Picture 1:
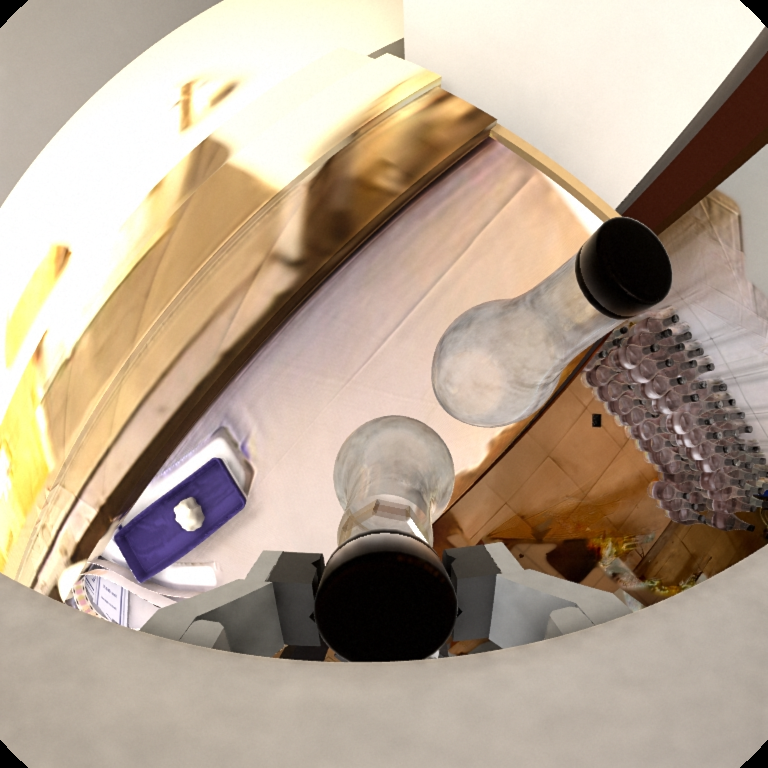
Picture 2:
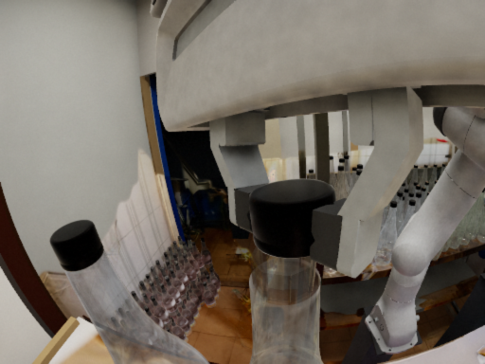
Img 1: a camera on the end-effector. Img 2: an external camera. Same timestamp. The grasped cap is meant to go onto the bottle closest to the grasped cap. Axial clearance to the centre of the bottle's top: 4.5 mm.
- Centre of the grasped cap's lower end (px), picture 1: (384, 583)
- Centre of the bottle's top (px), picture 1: (382, 555)
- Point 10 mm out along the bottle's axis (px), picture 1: (379, 569)
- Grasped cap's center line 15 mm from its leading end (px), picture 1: (386, 613)
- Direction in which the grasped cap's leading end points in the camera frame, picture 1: [-0.02, 0.11, 0.99]
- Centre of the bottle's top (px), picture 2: (284, 253)
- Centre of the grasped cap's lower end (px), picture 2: (294, 235)
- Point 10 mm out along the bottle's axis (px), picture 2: (283, 229)
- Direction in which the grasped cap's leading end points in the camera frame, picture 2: [0.14, 0.96, 0.24]
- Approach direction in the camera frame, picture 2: [0.11, 0.95, 0.31]
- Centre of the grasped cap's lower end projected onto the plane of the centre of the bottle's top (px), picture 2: (294, 245)
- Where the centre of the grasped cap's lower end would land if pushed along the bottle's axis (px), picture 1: (385, 576)
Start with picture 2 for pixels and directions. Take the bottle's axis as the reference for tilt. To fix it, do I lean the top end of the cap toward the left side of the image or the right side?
Right side
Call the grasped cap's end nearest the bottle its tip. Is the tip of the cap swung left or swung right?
It's swung right.
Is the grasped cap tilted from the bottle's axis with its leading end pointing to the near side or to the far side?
Near side
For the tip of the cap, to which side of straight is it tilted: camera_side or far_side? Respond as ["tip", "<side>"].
["tip", "camera_side"]
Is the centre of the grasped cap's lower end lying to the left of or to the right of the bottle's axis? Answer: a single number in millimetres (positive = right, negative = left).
+3.8
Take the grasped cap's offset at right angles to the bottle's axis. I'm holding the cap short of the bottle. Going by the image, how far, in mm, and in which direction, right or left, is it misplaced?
3.8 mm, right
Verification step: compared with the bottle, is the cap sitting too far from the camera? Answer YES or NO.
YES
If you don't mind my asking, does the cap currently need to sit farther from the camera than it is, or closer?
closer
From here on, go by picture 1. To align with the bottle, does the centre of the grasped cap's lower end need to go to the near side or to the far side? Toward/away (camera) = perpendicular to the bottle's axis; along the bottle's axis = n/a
Near side
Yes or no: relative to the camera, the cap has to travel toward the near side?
Yes
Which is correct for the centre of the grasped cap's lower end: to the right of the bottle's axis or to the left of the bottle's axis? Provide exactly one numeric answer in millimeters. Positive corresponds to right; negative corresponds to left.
+1.6
